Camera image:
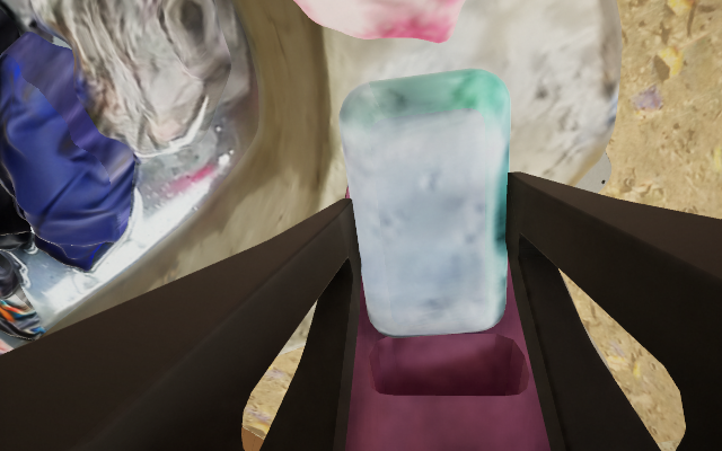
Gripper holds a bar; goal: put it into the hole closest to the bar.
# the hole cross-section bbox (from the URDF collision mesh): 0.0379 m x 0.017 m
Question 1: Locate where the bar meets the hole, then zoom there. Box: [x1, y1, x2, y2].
[150, 0, 600, 450]
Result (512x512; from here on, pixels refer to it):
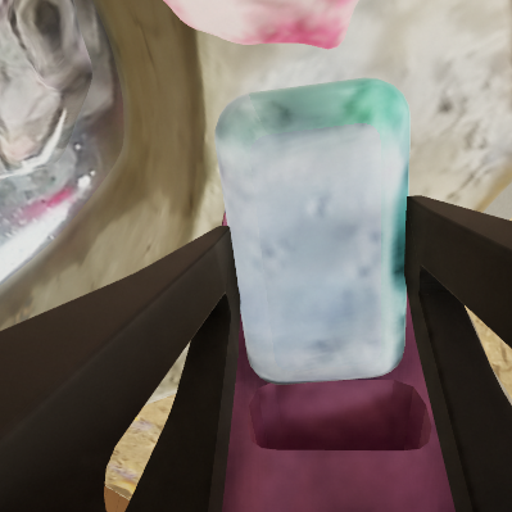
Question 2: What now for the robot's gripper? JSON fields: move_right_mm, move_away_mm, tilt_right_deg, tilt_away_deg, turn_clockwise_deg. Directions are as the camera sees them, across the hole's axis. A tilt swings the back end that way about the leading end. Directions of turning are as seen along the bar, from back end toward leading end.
{"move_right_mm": 1.9, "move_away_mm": -9.6, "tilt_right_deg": 2, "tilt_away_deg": -12, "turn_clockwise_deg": 5}
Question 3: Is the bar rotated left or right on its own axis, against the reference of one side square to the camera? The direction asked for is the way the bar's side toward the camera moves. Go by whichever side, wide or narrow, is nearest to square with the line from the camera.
right
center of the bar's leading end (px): (325, 370)
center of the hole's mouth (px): (335, 413)
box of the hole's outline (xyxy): [247, 379, 430, 450]
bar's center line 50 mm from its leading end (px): (311, 154)
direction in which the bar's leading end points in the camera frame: [0.13, 0.89, 0.43]
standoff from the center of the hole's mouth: 2.2 mm
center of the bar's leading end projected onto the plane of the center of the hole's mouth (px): (325, 376)
